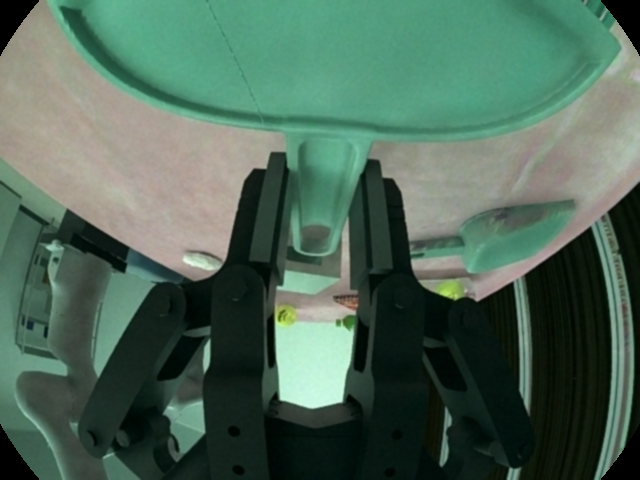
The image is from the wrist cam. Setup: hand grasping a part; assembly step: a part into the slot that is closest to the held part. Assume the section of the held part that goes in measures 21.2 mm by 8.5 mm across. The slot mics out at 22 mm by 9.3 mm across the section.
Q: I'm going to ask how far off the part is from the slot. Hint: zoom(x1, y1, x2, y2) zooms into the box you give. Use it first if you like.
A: zoom(270, 90, 470, 290)
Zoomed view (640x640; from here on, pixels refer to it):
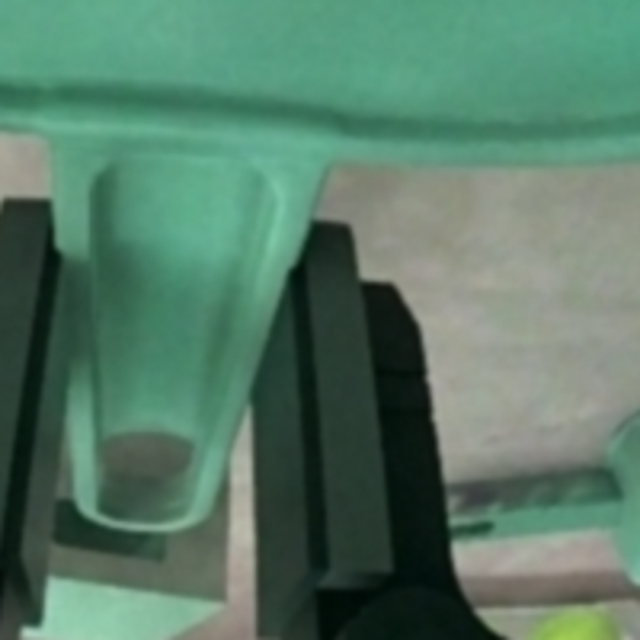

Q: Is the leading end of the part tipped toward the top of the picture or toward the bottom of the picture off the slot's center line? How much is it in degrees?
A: 2° down

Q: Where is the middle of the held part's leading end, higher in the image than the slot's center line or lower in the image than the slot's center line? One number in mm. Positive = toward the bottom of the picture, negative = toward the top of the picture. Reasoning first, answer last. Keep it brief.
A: Leading end at (141, 508), slot at (110, 530)
Gap along the axis ≈ 20.3 mm
Pushed straight in, it lands at (108, 545)
Its miss has a component of 15.5 px toward the bottom of the picture
Scale that way ≈ 5.06 px/mm
Offset = 15.5 / 5.06 = 3.1 mm
So: 3.1

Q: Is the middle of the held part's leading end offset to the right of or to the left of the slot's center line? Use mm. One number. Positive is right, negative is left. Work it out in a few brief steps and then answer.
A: Leading end at (141, 508), slot at (110, 530)
Gap along the axis ≈ 20.3 mm
Pushed straight in, it lands at (108, 545)
Its miss has a component of 2.5 px left
Scale that way ≈ 5.18 px/mm
Offset = 2.5 / 5.18 = 0.5 mm
So: -0.5

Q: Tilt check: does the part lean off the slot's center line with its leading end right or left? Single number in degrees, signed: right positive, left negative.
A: 15

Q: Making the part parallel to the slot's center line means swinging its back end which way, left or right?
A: right
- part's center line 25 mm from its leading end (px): (150, 438)
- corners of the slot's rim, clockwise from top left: (56, 497), (167, 517), (164, 563), (51, 544)
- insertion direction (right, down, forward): [-0.33, 0.37, 0.87]
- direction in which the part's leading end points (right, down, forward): [-0.07, 0.42, 0.91]
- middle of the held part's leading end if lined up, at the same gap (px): (144, 491)
